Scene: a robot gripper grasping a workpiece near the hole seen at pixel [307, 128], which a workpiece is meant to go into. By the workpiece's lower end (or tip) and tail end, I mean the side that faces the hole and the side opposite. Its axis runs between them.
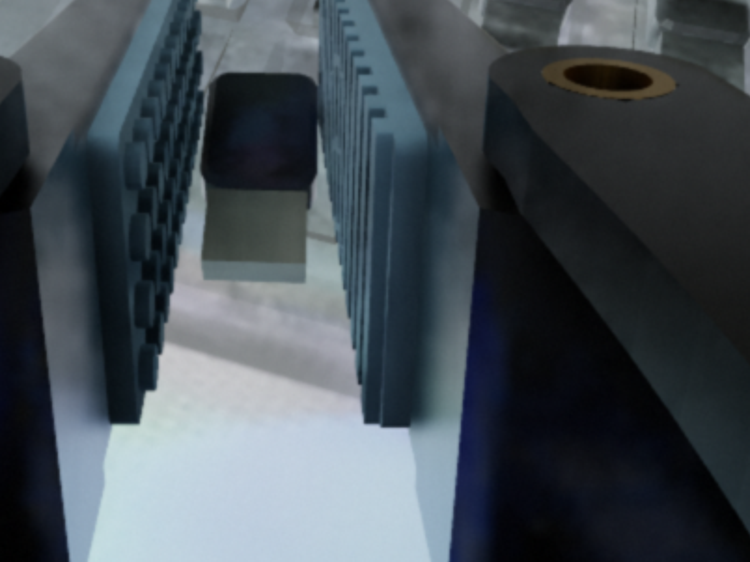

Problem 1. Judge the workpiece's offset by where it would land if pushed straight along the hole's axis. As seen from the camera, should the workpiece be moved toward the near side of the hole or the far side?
far
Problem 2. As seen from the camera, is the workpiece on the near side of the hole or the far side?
near
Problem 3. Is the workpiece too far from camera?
No
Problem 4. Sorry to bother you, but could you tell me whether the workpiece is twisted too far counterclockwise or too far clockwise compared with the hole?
Counterclockwise
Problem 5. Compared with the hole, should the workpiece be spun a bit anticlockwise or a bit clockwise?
clockwise
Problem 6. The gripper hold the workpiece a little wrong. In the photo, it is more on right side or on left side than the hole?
Left side
